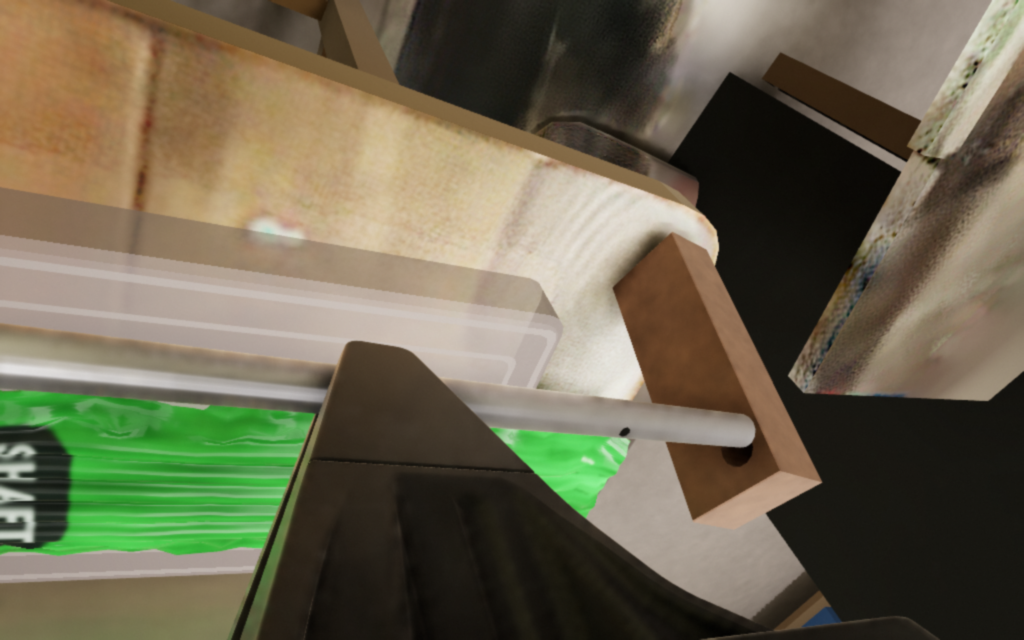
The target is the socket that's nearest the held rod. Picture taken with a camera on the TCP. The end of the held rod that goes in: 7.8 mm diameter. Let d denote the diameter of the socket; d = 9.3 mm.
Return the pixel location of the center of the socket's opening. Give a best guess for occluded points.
(736,448)
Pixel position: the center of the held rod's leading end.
(743,431)
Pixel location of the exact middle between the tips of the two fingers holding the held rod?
(359,372)
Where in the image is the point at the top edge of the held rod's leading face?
(746,414)
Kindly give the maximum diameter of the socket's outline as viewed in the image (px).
37
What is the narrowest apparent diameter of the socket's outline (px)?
31
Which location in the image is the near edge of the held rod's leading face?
(757,435)
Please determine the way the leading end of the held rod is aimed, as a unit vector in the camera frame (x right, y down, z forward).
[0.83, 0.16, 0.54]
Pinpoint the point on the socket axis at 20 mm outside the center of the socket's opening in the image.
(683,432)
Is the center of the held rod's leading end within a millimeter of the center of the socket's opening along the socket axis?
No
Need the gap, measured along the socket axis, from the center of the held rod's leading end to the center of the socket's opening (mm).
7.2
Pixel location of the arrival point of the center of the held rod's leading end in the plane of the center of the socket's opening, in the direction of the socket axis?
(762,436)
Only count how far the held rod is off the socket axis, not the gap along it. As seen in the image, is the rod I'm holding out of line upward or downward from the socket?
upward
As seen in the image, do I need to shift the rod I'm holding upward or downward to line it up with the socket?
downward
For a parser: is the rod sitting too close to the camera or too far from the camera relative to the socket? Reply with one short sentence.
It is too close to the camera.
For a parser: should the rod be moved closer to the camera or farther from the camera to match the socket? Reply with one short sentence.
It should be moved farther from the camera.
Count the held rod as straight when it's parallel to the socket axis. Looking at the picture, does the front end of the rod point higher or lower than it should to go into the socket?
higher
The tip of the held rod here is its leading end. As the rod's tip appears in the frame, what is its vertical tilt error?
Tip tilted up
